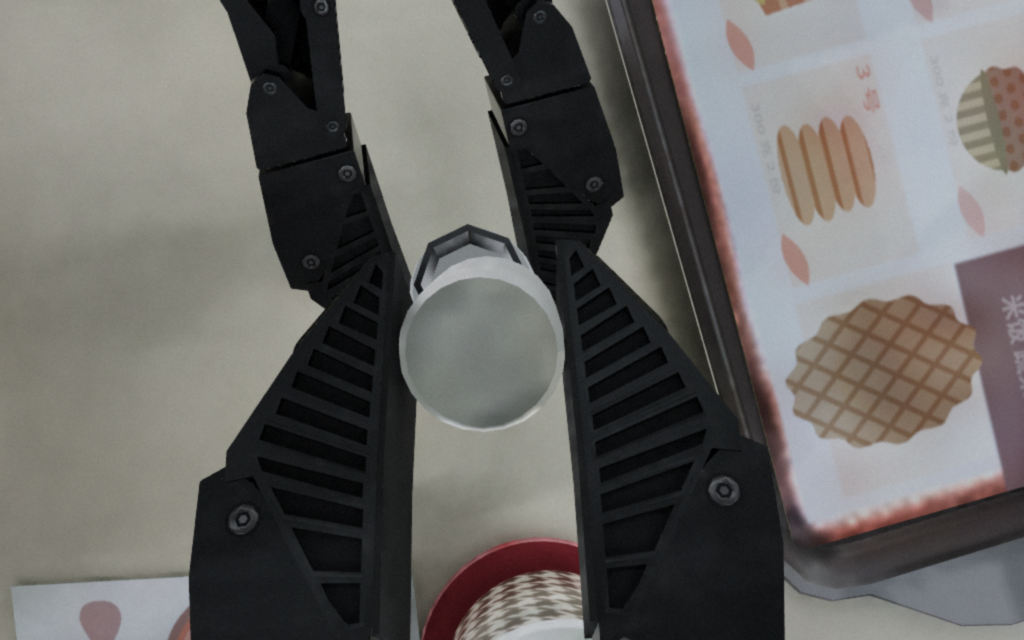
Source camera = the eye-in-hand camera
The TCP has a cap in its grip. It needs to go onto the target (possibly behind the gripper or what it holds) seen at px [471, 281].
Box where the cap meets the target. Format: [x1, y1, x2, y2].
[320, 120, 700, 500]
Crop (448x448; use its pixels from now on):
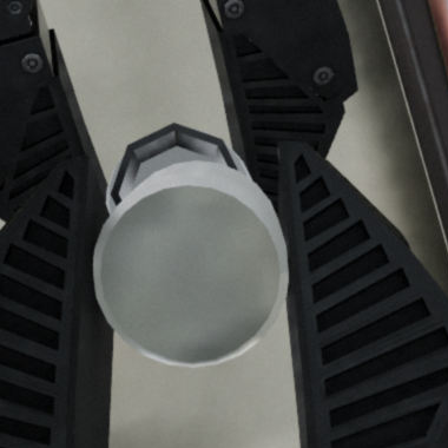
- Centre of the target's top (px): (178,190)
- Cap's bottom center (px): (198,244)
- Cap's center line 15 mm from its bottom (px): (194,260)
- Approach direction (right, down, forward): [-0.04, 0.02, 1.00]
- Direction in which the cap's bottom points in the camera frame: [0.02, -0.17, 0.99]

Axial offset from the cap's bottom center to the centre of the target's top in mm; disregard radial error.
Can't tell exactly from nearly end-on: about 0 to 9 mm. A side view would help.
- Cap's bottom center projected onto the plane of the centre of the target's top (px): (198,244)
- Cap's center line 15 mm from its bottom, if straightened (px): (199,243)

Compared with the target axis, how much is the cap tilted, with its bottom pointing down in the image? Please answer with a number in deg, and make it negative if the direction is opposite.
-11

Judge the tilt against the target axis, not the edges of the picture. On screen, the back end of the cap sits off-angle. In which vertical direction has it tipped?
Down

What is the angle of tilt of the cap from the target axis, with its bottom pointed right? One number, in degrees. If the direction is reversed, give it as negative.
3

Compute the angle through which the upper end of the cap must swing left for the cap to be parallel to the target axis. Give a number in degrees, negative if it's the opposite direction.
-3

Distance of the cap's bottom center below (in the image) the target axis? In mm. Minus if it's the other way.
10.1

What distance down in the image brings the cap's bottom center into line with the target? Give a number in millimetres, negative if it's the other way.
-10.1
